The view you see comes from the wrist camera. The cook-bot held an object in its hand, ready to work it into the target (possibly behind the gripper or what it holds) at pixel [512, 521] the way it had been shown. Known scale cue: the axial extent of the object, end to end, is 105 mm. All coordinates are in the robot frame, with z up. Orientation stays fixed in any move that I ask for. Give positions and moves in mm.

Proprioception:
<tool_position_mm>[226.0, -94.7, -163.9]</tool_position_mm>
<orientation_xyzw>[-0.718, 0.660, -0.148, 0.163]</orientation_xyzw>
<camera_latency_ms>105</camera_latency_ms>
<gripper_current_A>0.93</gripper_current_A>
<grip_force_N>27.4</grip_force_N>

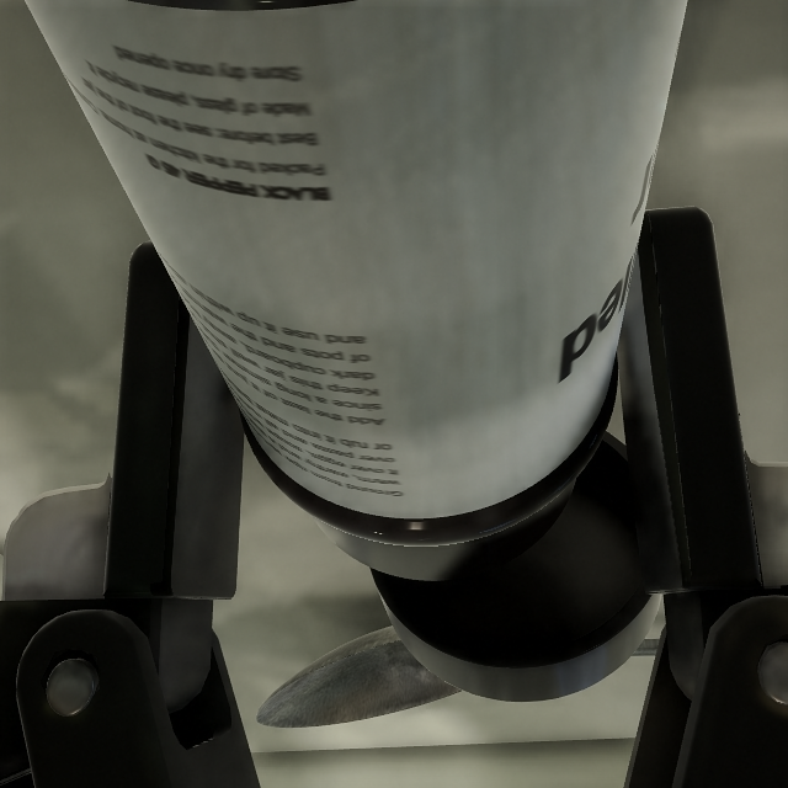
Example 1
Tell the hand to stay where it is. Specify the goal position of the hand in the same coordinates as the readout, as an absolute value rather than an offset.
[226.0, -94.7, -163.9]
